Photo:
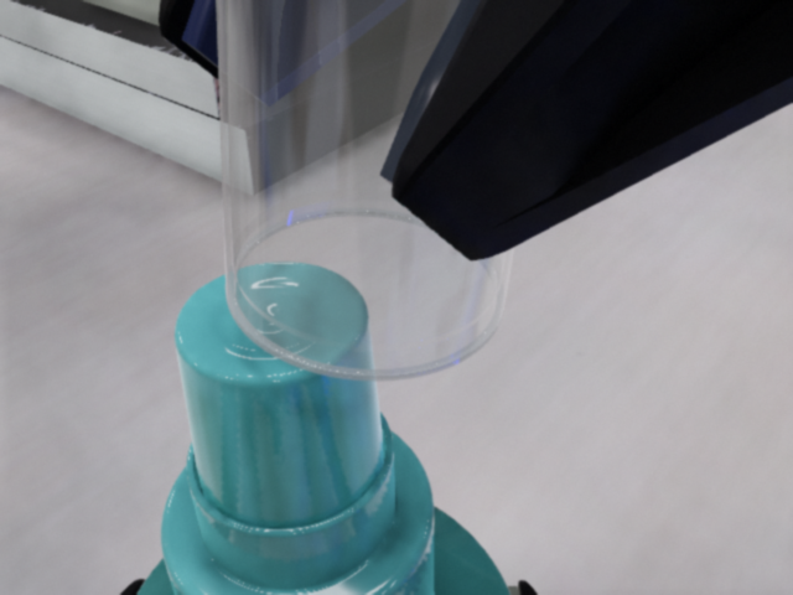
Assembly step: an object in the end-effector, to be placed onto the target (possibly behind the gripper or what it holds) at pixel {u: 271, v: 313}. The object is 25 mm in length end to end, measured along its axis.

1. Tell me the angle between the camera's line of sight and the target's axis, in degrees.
52
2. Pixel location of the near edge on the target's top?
[271, 381]
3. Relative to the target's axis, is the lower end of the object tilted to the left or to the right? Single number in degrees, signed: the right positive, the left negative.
-5
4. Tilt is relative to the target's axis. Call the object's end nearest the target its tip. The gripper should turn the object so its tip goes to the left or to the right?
So the tip goes to the right.
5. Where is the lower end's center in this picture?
[366, 284]
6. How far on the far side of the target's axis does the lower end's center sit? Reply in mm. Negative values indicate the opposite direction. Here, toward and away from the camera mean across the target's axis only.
0.3
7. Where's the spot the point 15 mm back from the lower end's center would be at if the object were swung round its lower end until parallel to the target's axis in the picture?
[361, 92]
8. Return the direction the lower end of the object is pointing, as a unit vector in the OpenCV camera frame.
[-0.08, 0.79, 0.61]
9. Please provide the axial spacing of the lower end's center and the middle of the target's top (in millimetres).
1.8
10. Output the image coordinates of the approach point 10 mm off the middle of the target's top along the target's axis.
[256, 196]
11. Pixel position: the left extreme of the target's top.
[171, 321]
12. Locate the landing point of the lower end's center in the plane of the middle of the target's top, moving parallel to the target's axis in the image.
[367, 303]
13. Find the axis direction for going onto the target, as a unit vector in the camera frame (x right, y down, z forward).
[0.00, 0.79, 0.61]
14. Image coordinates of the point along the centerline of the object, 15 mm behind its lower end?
[380, 92]
